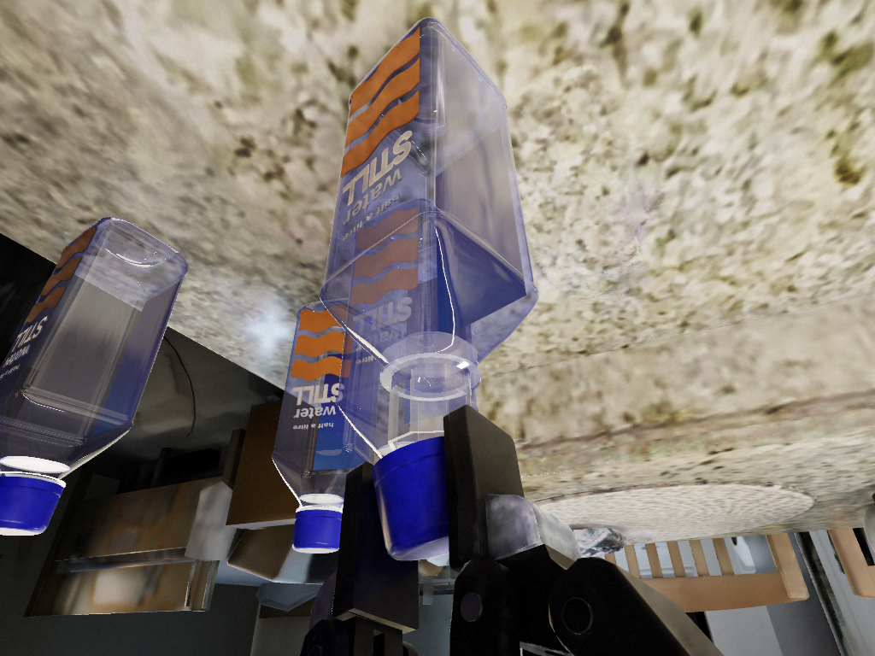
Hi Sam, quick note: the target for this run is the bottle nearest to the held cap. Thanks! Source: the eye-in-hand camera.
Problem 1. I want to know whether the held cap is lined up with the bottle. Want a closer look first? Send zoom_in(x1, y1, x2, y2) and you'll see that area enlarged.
zoom_in(280, 370, 480, 570)
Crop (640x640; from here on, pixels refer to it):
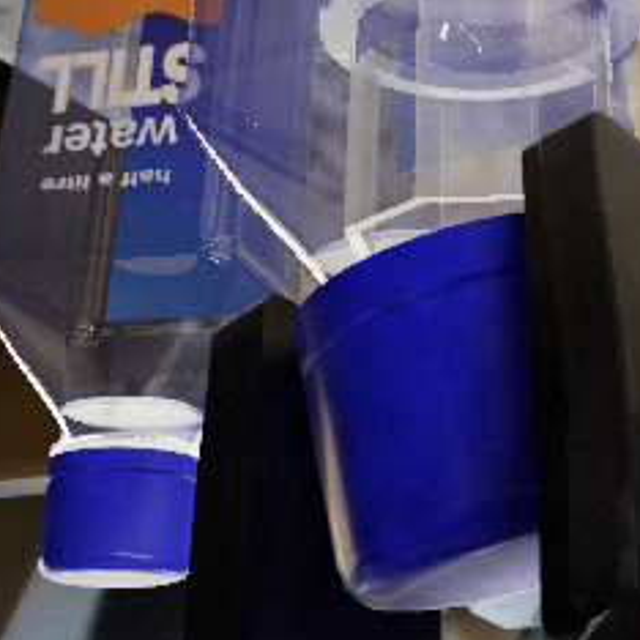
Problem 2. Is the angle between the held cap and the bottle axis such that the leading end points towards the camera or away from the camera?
away
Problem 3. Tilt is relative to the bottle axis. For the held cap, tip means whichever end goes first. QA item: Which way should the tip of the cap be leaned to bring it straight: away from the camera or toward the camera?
The tip should be leaned 1.9° toward the camera.
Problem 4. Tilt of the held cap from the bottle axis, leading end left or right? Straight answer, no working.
left
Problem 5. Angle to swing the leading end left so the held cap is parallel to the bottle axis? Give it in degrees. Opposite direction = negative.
-12.8
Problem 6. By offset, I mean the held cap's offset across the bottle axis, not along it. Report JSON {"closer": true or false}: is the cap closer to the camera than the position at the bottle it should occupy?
{"closer": true}
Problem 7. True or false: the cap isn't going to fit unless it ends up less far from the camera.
False
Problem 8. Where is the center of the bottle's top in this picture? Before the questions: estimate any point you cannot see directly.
x=483, y=242
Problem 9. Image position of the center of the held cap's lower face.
x=475, y=287
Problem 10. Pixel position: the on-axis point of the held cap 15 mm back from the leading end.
x=517, y=465
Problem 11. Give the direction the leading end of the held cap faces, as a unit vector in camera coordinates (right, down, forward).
[-0.24, -0.80, 0.55]
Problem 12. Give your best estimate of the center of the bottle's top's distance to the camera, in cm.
14.0 cm
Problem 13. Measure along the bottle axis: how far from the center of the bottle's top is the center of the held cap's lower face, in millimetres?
5.7 mm
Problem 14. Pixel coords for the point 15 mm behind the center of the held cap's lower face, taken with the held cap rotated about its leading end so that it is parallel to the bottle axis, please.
x=476, y=472
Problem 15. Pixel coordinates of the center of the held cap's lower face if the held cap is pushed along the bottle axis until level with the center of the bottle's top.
x=474, y=223
